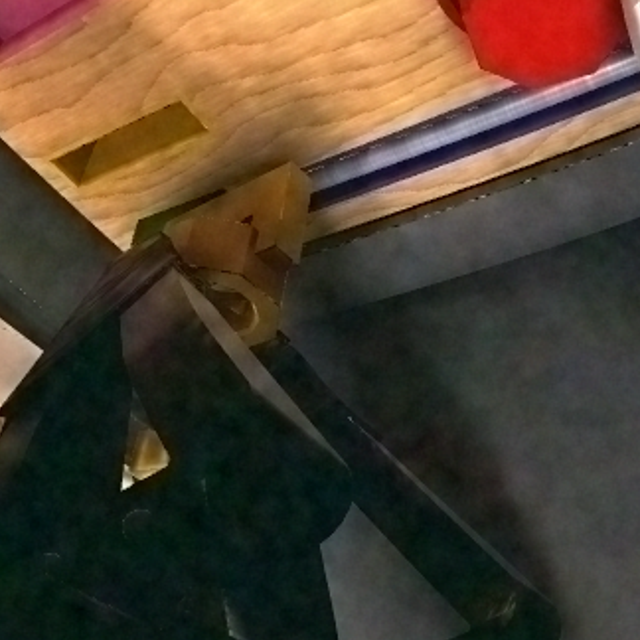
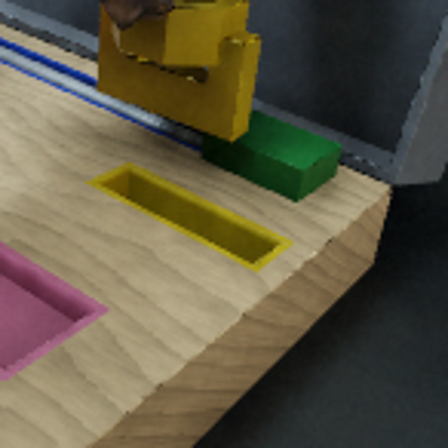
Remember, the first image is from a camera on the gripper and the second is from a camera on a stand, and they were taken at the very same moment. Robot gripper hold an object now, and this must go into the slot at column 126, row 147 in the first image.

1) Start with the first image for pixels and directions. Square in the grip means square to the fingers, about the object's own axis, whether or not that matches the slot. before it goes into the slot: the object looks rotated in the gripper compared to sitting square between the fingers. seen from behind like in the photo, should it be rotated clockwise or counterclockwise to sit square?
clockwise

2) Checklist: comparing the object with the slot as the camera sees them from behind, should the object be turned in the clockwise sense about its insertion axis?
Yes

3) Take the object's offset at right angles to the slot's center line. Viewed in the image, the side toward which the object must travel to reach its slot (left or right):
Left

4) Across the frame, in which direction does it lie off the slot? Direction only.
right
